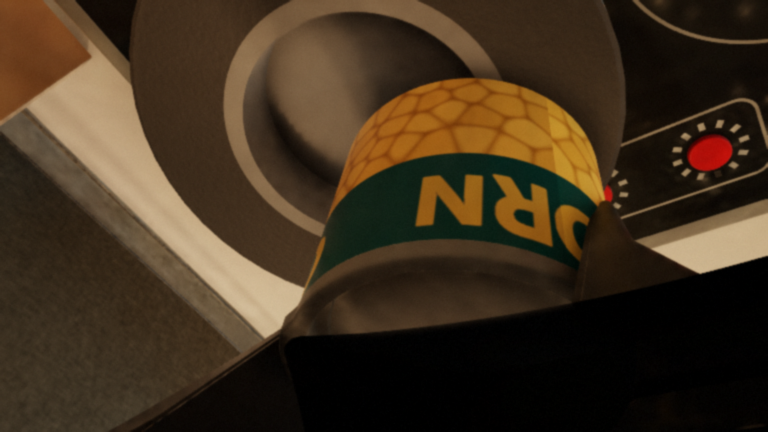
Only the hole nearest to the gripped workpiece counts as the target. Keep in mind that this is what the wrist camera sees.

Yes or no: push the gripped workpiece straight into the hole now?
No. Tilt the gripped workpiece's back end 3° closer to the camera, pivoting on its leading end. Move the gripped workpiece 29.1 mm left and 6.6 mm closer to the camera. Then guide it straight in.
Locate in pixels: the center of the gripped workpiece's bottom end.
(467, 190)
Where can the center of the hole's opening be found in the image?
(364, 139)
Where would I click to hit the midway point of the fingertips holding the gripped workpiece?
(464, 263)
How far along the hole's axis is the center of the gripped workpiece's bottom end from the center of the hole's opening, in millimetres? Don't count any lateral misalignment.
3.6 mm
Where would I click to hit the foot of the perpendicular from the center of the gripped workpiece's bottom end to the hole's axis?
(361, 146)
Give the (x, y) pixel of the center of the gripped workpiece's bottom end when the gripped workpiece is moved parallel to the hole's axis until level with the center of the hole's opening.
(467, 183)
